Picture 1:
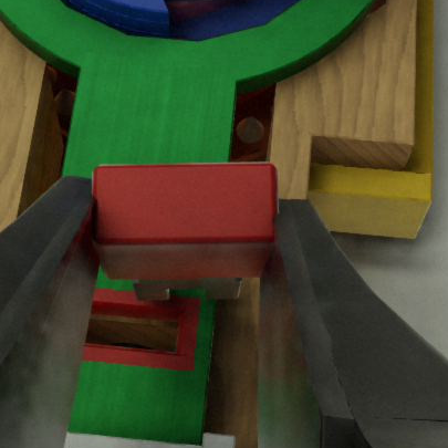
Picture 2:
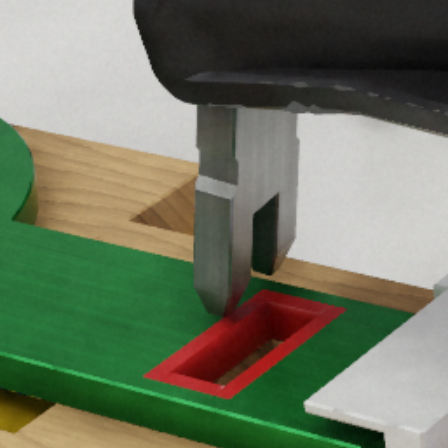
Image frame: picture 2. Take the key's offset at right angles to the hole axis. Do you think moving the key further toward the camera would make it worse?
No
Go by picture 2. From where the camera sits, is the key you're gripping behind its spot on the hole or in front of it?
Behind
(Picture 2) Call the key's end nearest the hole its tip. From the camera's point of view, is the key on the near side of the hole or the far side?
The far side.
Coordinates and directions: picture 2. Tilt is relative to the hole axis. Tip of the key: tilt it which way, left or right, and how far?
7° to the right
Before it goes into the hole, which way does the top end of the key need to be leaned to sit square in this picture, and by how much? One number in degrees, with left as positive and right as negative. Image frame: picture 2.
7°
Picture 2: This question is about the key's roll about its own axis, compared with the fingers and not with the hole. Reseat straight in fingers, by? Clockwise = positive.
+7°
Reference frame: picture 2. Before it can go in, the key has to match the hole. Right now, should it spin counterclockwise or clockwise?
clockwise
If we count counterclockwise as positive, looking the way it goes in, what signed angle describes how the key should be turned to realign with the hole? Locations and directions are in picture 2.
-7°
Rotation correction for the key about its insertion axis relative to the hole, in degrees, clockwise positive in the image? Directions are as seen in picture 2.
+7
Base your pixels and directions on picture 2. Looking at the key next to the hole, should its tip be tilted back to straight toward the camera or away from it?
Its tip should be tilted back toward the camera.
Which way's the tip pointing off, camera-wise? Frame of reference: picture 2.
Away from the camera.
